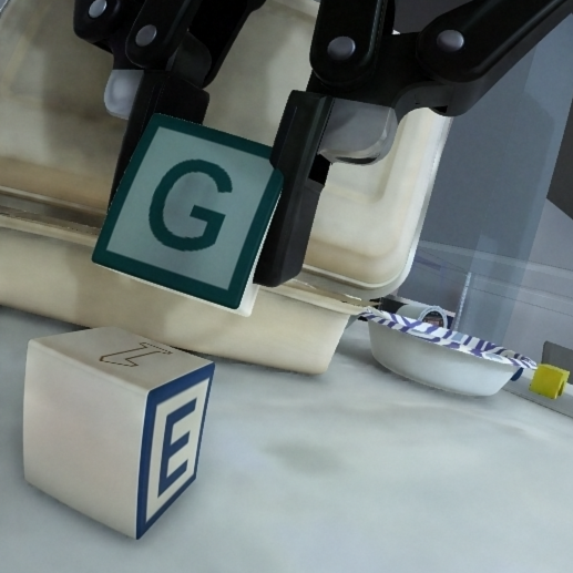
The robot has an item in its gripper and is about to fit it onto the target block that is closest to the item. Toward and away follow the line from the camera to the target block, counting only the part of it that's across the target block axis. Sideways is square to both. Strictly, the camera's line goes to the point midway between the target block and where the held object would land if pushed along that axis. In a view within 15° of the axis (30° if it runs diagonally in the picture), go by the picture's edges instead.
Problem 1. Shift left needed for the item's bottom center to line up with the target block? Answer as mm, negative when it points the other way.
8
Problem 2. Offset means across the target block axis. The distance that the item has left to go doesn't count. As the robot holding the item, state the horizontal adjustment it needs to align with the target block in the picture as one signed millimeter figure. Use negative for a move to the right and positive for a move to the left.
+8 mm
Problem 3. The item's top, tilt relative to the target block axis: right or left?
Right
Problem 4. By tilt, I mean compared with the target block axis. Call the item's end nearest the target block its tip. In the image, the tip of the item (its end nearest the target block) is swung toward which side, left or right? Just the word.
left
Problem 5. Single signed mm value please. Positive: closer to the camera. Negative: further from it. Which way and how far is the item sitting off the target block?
-3
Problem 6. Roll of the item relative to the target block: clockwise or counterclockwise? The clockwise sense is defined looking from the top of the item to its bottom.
Counterclockwise
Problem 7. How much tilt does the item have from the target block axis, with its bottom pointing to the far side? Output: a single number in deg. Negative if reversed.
-8.4
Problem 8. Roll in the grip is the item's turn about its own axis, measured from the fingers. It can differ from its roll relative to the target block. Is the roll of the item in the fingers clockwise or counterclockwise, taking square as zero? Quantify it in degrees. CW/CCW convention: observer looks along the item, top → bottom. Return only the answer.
13.1 deg counterclockwise
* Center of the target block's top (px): [126, 351]
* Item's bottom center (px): [177, 293]
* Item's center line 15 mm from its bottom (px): [202, 223]
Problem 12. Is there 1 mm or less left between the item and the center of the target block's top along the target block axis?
No
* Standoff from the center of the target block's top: 13 mm
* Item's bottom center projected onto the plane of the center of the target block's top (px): [164, 354]
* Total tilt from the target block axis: 9.7 deg
